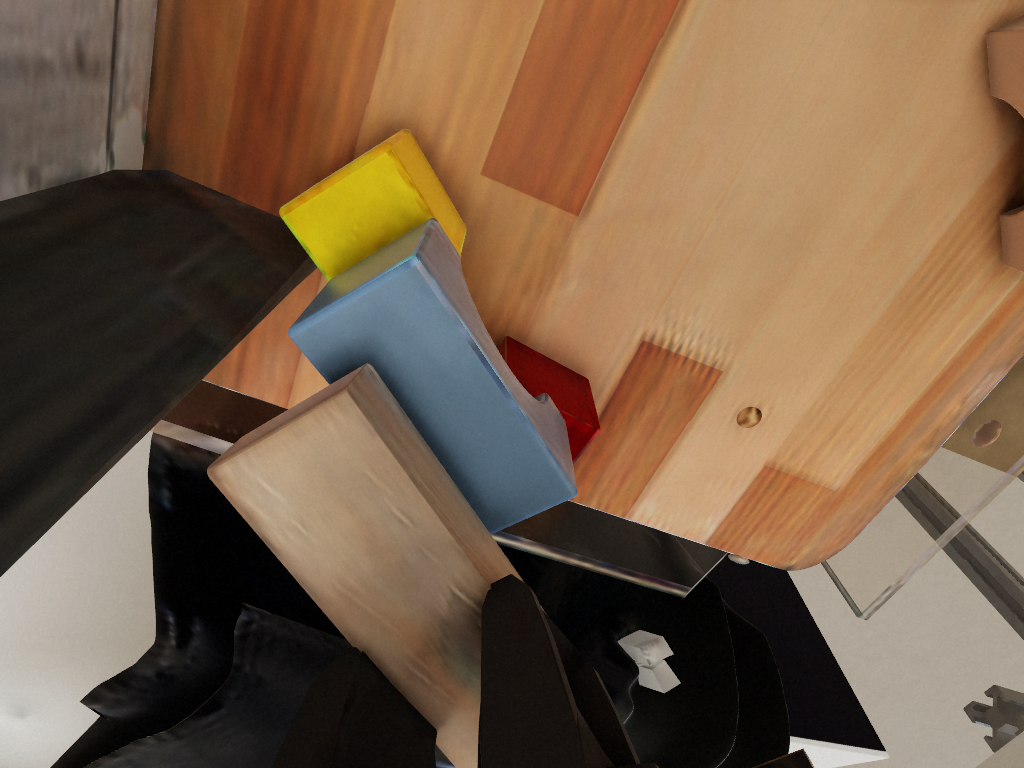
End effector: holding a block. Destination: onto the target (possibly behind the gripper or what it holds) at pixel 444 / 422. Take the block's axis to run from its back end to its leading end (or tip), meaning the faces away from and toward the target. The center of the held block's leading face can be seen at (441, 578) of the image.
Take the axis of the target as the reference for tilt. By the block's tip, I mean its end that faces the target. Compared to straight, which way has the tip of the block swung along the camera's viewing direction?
Away from the camera
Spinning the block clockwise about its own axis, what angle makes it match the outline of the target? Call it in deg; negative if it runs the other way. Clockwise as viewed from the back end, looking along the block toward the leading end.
+1
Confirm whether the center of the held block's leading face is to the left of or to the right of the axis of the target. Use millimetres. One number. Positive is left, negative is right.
-3.9
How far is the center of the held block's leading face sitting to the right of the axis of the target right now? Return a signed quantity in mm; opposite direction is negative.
+3.9
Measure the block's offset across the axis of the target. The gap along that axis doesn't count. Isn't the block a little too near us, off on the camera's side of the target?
No
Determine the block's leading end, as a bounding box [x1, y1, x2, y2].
[245, 360, 608, 746]
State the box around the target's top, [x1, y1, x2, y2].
[280, 251, 582, 549]
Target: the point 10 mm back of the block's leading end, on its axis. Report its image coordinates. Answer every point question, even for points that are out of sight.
(433, 613)
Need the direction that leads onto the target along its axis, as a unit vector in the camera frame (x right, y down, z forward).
[-0.01, -0.49, 0.87]
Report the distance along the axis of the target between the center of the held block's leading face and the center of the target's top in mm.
12.4 mm
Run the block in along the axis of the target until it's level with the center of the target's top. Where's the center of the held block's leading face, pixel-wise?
(447, 534)
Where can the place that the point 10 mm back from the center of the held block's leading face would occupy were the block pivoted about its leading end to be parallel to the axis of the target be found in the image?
(436, 620)
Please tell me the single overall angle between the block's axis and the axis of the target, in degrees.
10
